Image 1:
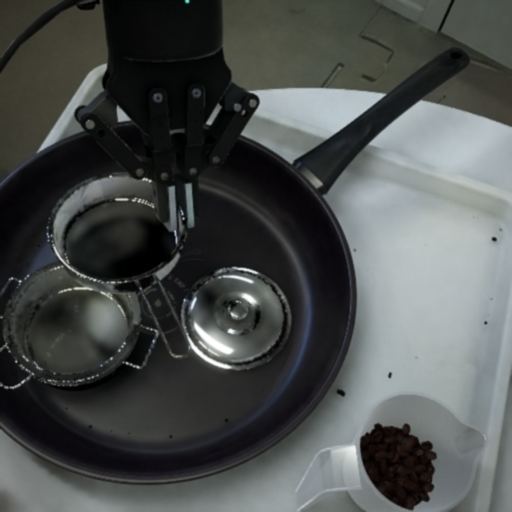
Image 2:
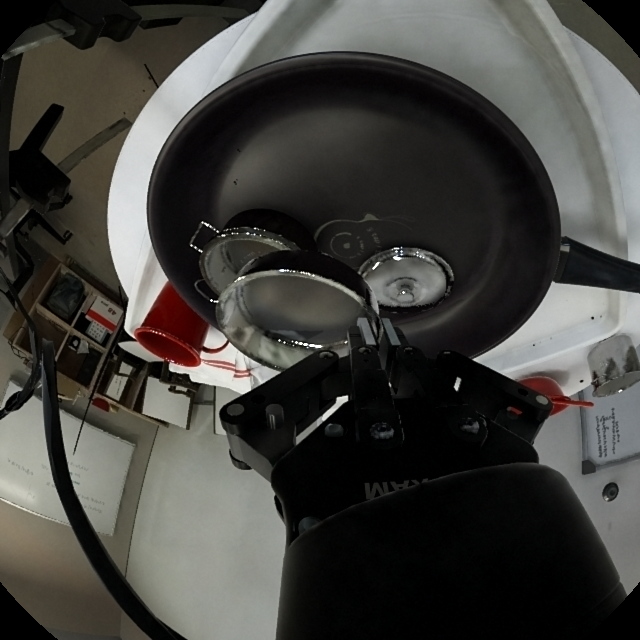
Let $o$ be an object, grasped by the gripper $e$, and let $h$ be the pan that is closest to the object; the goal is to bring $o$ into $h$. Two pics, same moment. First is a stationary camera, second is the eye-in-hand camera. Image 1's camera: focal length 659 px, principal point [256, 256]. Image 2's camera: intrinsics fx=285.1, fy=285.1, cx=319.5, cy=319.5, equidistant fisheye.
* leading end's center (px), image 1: [121, 244]
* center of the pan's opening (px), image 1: [158, 275]
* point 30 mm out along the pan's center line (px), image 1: [157, 257]
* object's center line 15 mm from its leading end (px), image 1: [119, 232]
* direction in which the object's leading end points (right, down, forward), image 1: [-0.08, 0.56, 0.82]
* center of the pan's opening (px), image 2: [343, 291]
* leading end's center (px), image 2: [304, 304]
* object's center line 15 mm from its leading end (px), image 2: [300, 323]
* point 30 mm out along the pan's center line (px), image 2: [337, 325]
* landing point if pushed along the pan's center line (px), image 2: [312, 270]
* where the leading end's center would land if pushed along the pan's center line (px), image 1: [124, 262]

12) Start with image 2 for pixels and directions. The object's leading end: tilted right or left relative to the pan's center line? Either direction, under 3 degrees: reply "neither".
neither

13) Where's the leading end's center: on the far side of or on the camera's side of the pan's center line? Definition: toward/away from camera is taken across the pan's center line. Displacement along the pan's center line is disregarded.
camera's side

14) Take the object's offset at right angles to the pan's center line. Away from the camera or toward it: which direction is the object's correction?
Away from the camera.

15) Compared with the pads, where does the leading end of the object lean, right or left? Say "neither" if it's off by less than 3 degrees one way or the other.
right

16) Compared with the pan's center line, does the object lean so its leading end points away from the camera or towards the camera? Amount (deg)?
6 degrees away

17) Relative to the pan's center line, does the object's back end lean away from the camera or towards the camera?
towards
